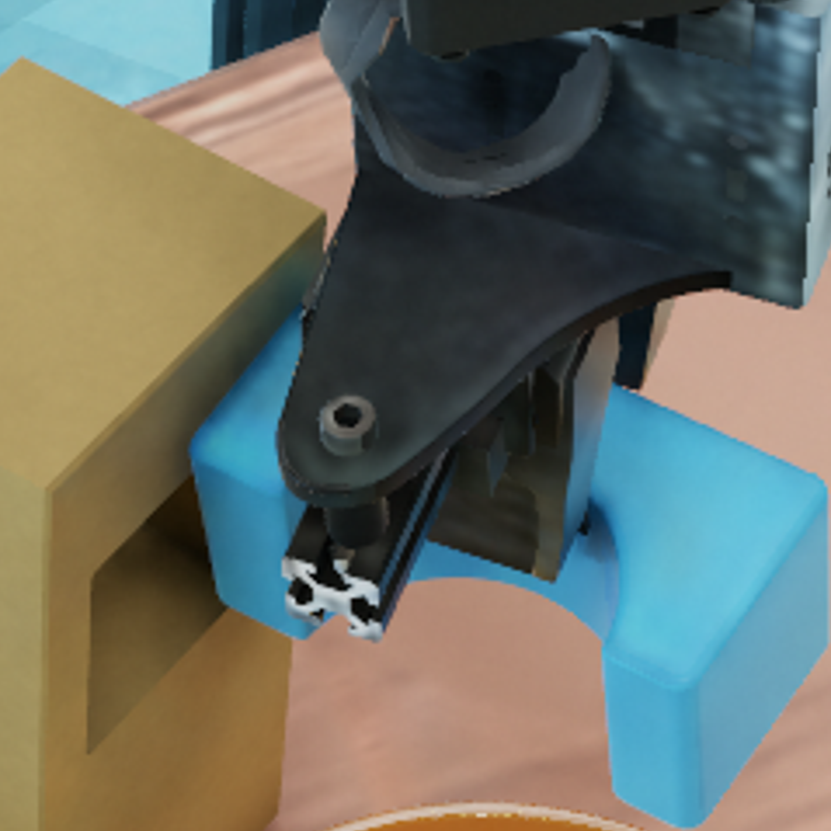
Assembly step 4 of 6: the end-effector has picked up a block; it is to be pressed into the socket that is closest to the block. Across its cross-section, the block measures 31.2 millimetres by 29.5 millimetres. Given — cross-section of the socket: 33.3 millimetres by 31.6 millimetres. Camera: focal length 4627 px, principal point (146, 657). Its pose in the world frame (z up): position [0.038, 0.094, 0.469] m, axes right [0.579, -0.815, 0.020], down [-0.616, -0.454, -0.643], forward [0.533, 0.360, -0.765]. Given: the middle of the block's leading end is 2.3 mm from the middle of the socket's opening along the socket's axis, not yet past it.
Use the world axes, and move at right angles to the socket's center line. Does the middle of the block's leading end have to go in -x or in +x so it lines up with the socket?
-x

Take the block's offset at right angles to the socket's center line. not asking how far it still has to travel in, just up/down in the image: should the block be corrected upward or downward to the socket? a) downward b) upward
a

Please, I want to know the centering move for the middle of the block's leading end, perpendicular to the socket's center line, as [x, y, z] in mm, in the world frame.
[-15.4, 0.0, -13.5]

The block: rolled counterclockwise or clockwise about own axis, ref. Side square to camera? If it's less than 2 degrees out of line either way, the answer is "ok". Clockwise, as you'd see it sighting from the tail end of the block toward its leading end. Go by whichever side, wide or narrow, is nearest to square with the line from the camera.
clockwise

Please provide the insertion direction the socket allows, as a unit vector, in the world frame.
[0.00, 1.00, 0.00]

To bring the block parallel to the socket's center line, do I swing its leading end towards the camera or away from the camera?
towards

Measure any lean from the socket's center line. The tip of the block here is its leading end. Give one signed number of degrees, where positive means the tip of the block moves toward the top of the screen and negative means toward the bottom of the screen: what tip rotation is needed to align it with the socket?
2.3

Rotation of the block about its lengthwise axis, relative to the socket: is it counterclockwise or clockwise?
counterclockwise

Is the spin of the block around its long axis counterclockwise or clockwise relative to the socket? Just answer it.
counterclockwise

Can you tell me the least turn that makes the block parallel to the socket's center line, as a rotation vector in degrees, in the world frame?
[4, 0, 0]
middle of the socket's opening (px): (174, 580)
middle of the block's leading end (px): (271, 428)
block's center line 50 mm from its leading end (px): (650, 608)
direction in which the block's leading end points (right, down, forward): [-0.82, -0.41, 0.41]
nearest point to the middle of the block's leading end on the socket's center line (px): (190, 589)
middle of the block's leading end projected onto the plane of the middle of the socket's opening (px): (255, 420)
